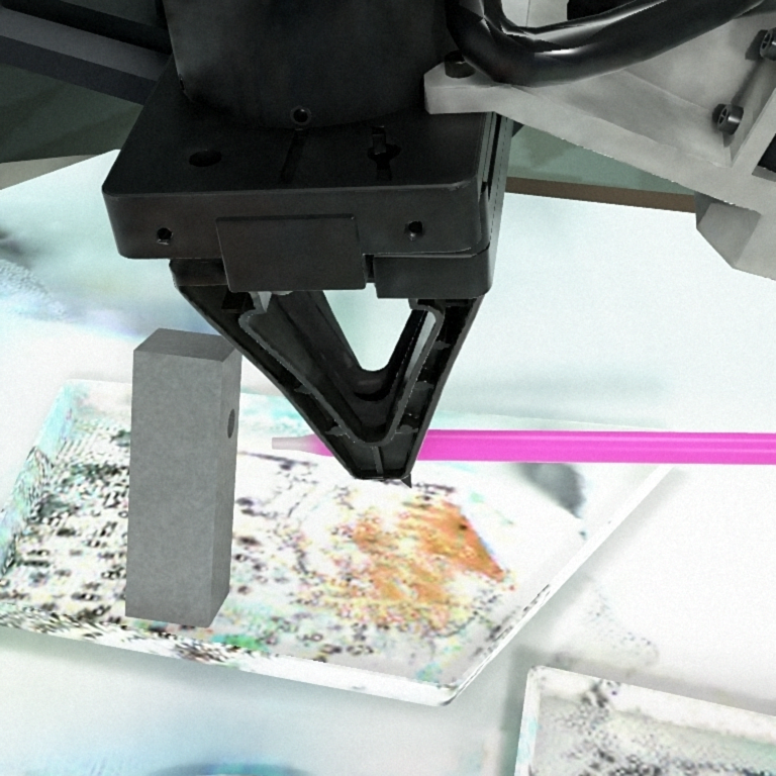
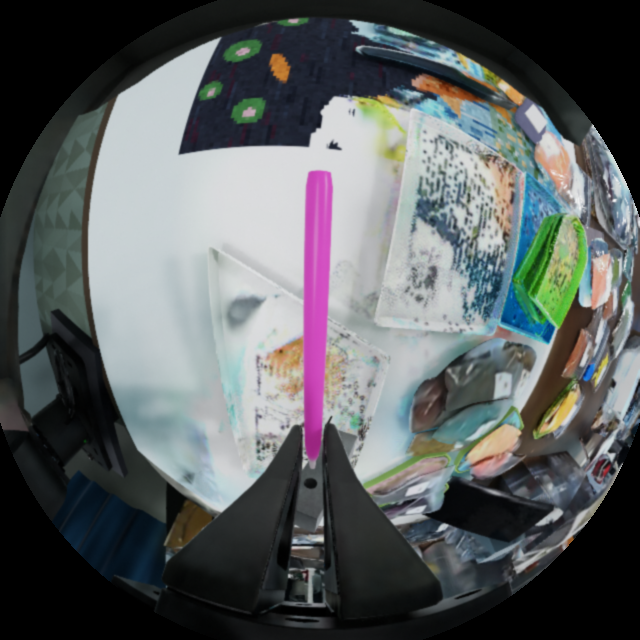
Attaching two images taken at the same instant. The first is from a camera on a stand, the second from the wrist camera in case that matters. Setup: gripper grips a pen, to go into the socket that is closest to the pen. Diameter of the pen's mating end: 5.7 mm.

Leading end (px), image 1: [272, 443]
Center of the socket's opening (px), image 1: [231, 423]
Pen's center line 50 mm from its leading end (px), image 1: [487, 445]
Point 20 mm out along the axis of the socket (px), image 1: [316, 434]
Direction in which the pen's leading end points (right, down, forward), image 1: [-0.99, 0.00, 0.15]
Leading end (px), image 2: [312, 466]
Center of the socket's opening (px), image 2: [310, 483]
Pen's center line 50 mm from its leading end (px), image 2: [313, 395]
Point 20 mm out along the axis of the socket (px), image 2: [313, 461]
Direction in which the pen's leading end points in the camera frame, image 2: [-0.03, 0.92, 0.39]
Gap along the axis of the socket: 9.7 mm
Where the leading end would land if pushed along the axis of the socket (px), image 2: [311, 476]
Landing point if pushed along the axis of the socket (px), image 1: [231, 438]
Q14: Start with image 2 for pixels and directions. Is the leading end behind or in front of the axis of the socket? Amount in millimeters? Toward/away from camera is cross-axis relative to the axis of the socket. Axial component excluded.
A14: Behind, 4.3 mm
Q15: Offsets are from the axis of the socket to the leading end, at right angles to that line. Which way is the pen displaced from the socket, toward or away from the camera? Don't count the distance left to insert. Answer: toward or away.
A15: away
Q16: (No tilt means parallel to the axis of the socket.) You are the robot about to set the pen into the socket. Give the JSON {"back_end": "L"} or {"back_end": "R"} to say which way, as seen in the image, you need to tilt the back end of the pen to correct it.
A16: {"back_end": "R"}
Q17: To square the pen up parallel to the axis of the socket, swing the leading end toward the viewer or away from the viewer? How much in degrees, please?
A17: Toward, 6 deg
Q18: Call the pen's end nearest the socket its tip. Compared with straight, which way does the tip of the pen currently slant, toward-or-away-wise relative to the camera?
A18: Away from the camera
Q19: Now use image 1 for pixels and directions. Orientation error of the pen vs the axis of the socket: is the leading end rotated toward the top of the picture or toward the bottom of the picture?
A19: Down
